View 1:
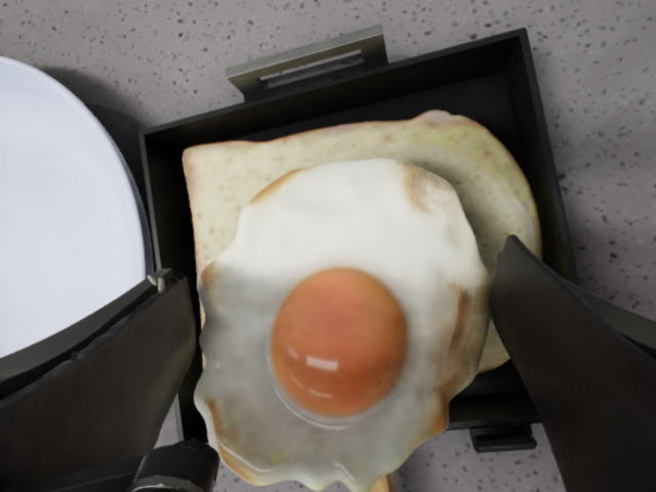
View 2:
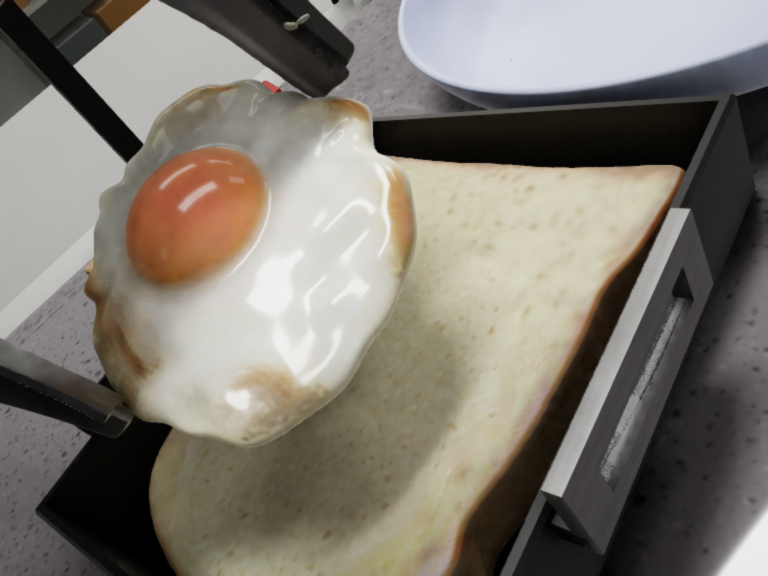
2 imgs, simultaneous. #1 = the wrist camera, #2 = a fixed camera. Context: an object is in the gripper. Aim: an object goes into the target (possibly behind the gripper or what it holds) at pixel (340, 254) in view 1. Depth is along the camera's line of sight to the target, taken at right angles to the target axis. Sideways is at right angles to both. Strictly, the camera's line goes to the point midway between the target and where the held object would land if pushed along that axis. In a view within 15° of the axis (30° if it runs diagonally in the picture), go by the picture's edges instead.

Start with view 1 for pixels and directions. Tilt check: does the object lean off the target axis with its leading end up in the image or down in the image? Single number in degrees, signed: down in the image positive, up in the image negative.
13
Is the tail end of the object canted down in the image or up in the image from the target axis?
up
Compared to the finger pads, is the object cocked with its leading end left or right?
right
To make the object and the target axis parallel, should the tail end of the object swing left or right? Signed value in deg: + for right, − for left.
-6
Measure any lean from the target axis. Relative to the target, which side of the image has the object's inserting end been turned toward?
Left
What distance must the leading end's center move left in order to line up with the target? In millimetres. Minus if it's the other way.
6
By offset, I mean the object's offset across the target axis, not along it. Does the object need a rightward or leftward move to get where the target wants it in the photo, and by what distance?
Leftward, 6 mm
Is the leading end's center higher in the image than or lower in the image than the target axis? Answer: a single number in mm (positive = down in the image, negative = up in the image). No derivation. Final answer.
18
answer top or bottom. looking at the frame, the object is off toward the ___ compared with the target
bottom
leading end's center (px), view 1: [342, 311]
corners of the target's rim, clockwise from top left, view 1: [143, 134], [520, 34], [598, 411], [183, 445]
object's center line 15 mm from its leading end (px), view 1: [338, 305]
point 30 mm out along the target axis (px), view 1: [321, 251]
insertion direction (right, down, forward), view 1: [0.22, 0.04, 0.97]
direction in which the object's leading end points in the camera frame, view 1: [0.11, 0.26, 0.96]
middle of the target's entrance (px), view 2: [354, 318]
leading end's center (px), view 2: [235, 247]
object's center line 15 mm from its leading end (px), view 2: [198, 213]
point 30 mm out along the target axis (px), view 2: [287, 238]
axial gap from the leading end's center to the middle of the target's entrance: 28 mm
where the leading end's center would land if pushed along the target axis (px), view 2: [299, 317]
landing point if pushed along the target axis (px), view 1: [356, 302]
